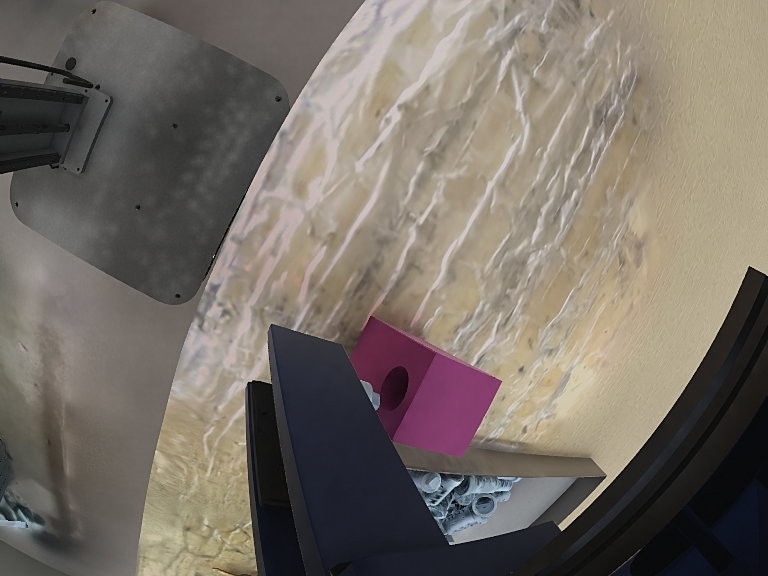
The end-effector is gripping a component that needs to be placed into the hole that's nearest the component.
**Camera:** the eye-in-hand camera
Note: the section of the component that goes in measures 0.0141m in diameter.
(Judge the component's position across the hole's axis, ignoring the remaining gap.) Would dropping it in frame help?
No
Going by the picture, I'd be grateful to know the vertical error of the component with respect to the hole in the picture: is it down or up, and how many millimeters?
Down, 7.8 mm
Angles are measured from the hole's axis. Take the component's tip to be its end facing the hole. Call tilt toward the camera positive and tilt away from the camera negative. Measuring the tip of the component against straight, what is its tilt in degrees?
+8°
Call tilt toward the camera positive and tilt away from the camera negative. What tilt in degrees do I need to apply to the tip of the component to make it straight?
-8°
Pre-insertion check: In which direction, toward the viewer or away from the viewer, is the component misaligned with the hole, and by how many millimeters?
Away from the viewer, 1.6 mm
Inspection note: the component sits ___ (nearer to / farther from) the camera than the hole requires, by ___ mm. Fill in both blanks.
Farther from, 1.6 mm
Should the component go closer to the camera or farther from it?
Closer
